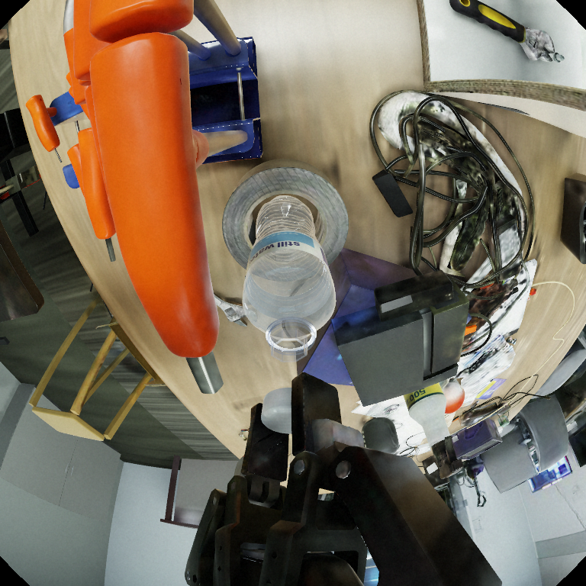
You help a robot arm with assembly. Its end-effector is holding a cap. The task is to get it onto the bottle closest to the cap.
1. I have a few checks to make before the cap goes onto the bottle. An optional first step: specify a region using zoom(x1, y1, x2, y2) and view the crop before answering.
zoom(210, 310, 360, 460)
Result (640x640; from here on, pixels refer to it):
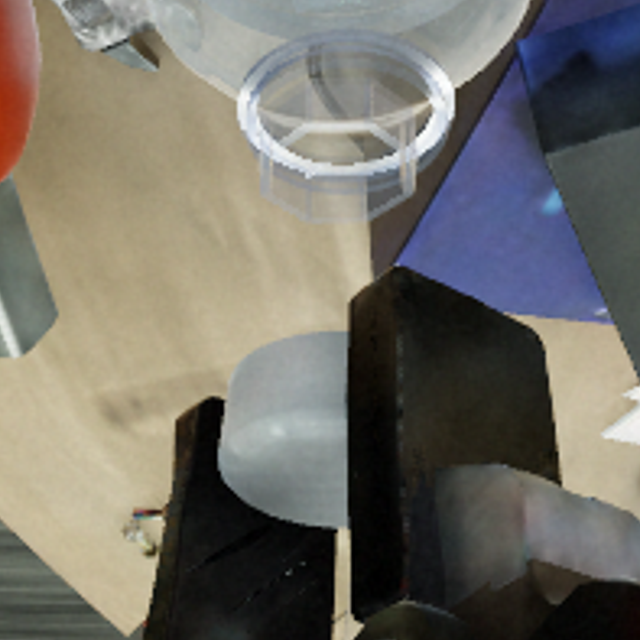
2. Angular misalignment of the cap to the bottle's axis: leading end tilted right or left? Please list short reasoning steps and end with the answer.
Leading end at (347, 396)
10 mm back along its center line: (346, 473)
If it were straight, that would be at (350, 475)
The difference has a component of 4.1 px left
At about 9.4 px/mm, that's 4.1 / 9.4 = 0.4 mm
Its rear end leans asin(0.4 / 10) = 2° that way, so its leading end points right
Final answer: right
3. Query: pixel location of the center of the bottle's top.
(336, 175)
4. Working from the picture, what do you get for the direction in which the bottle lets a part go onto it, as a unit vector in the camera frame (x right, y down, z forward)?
[-0.04, -0.62, 0.79]
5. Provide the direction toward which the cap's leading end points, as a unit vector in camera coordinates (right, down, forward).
[0.01, -0.58, 0.82]
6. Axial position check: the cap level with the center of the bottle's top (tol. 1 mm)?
no
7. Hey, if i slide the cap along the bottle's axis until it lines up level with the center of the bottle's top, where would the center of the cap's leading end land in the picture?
(338, 174)
